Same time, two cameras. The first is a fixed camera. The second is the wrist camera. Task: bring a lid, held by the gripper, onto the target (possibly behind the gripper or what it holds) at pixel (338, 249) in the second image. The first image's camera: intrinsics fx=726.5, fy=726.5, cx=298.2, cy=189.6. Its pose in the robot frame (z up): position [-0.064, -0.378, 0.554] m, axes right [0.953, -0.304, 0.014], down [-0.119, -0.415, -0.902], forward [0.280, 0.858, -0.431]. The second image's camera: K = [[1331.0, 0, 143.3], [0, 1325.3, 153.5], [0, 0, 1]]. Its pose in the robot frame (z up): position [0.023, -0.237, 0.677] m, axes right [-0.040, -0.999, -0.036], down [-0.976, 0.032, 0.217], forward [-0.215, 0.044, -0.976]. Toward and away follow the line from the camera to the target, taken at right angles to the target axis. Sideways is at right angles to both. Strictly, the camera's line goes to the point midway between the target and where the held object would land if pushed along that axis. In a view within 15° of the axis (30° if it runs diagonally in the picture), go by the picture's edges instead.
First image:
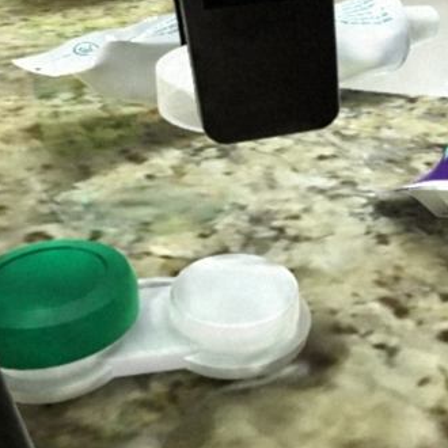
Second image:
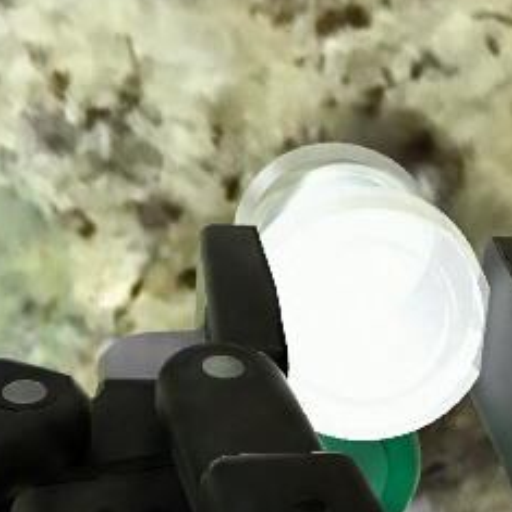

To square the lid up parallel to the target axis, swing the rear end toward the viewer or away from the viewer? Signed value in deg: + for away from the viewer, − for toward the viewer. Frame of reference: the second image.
-4
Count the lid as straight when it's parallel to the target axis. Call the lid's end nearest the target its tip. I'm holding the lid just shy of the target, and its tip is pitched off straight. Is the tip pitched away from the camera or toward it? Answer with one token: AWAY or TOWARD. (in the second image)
TOWARD
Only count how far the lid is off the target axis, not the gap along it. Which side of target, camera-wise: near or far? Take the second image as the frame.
Near.
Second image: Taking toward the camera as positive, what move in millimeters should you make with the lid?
-4.4 mm
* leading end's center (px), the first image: (248, 99)
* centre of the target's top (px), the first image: (233, 286)
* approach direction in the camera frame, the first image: [-0.01, 0.90, 0.43]
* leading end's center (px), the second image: (359, 304)
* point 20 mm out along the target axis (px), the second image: (353, 289)
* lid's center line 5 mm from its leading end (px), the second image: (365, 319)
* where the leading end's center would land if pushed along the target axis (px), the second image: (329, 224)
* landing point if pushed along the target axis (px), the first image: (251, 279)
